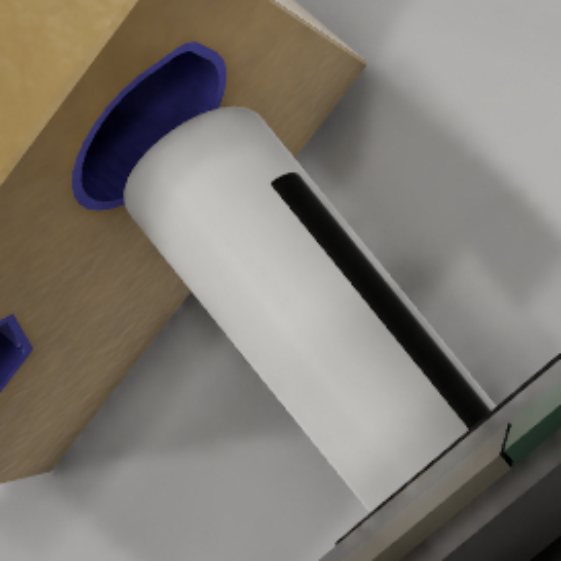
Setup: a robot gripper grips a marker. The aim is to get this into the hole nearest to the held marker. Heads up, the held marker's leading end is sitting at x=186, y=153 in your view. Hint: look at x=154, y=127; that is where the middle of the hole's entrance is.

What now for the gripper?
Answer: Tilt the marker's rear end 10° toward the top of the picture, pivoting on its leading end. Shift the marker 3.6 mm toward the viewer. Then guide it straight in.
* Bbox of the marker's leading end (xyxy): [116, 99, 252, 206]
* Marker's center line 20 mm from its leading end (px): x=305, y=300
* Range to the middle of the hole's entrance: 13.6 cm
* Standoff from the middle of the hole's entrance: 2.8 mm
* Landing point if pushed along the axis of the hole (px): x=166, y=136
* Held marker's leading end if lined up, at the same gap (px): x=174, y=145
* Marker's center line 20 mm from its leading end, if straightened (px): x=330, y=276
